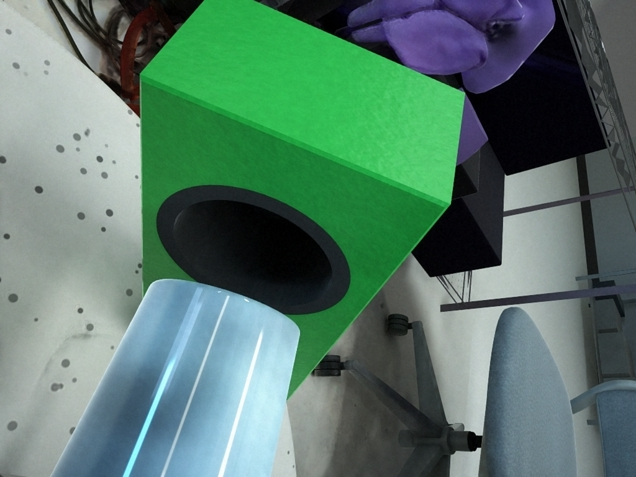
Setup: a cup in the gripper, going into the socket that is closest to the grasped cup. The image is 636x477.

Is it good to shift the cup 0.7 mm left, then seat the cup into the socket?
Not yet. That move goes the wrong way. Tilt the cup's tail end 4 degrees left and 14 degrees toward the camera, pivoting on its leading end. Shift the cup 0.7 mm right. Then push it straight in.
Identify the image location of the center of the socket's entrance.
x=251, y=259
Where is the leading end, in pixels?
x=227, y=308
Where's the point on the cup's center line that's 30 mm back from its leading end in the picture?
x=182, y=434
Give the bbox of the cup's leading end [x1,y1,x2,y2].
[151, 276, 301, 334]
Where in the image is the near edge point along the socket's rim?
x=272, y=212
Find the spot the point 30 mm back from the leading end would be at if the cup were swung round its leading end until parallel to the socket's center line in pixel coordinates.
x=174, y=428
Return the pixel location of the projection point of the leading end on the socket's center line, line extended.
x=229, y=310
